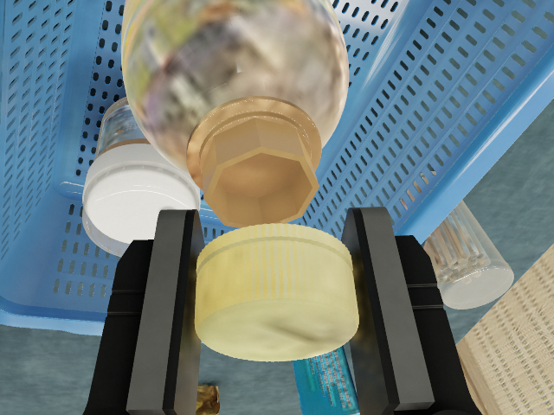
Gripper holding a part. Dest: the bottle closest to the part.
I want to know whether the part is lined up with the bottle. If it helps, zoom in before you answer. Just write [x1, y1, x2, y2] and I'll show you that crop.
[60, 105, 370, 415]
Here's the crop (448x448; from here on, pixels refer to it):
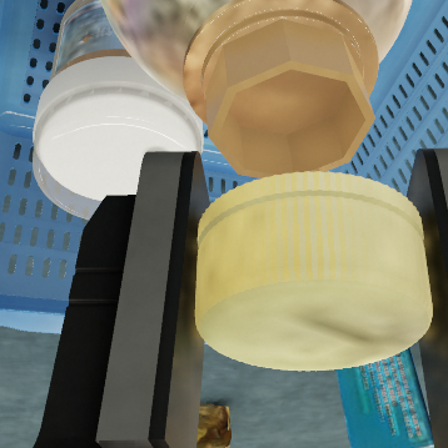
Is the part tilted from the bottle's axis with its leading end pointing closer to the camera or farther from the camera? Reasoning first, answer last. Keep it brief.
Leading end at (310, 234)
10 mm back along its center line: (312, 302)
If it were straight, that would be at (322, 296)
The difference has a component of 5.0 px farther from the camera
At about 4.23 px/mm, that's 5.0 / 4.23 = 1.2 mm
Its tail end leans asin(1.2 / 10) = 7° that way, so its leading end points closer to the camera
Answer: Closer
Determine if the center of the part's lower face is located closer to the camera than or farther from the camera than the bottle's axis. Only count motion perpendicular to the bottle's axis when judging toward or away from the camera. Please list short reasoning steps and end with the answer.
Leading end at (310, 234), bottle at (293, 127)
Gap along the axis ≈ 16.8 mm
Pushed straight on, it lands at (294, 148)
Its miss has a component of 21.1 px farther from the camera
Scale that way ≈ 4.68 px/mm
Offset = 21.1 / 4.68 = 4.5 mm
Answer: Farther
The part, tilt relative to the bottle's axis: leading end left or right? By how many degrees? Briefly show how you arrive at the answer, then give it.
Leading end at (310, 234)
10 mm back along its center line: (312, 302)
If it were straight, that would be at (322, 296)
The difference has a component of 10.8 px left
At about 7.87 px/mm, that's 10.8 / 7.87 = 1.4 mm
Its tail end leans asin(1.4 / 10) = 8° that way, so its leading end points right
Answer: 8 deg right
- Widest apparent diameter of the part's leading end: 224 px
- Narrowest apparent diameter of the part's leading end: 113 px
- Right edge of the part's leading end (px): (422, 226)
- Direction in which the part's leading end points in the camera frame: [-0.03, -0.80, 0.60]
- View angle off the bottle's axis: 44 deg
